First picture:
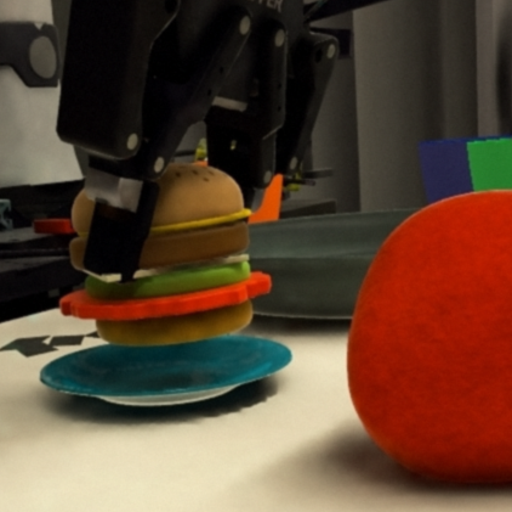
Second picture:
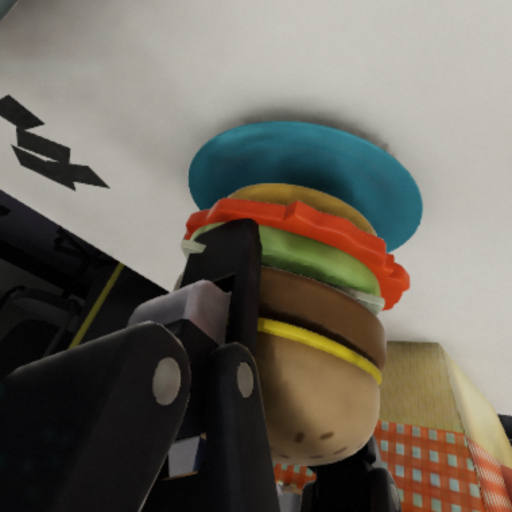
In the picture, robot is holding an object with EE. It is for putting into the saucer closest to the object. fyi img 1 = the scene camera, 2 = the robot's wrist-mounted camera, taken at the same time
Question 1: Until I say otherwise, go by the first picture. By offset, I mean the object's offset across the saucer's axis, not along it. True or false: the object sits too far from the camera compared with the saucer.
True
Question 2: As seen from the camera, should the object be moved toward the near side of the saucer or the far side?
near
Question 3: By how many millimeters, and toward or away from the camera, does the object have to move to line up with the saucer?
2 mm toward the camera.
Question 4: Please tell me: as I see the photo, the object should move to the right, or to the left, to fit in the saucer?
To the left
